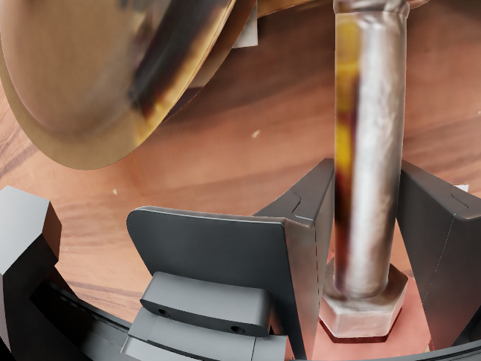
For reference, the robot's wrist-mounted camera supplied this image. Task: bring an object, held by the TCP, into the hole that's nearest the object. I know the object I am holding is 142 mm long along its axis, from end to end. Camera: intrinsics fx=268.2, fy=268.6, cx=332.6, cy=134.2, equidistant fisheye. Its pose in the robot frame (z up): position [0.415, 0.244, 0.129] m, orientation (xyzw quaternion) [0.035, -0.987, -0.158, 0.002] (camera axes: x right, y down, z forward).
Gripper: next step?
Swing the object's rear end 5° right and 4° towards the camera, pivoting on its leading end. Then guide it straight in.
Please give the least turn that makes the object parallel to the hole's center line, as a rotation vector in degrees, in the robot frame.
[-5, 0, -4]
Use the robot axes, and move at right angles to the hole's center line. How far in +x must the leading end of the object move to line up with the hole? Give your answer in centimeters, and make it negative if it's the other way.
0.01
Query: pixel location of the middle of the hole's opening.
(357, 309)
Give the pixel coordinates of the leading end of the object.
(358, 307)
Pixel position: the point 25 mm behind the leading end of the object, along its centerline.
(361, 270)
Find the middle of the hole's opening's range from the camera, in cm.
13.7 cm
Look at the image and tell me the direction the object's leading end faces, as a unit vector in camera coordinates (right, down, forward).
[0.00, 0.97, 0.23]
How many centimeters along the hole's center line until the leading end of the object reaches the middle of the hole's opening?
0.22 cm
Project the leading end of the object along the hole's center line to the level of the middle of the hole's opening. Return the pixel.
(357, 309)
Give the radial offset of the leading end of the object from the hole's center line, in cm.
0.02
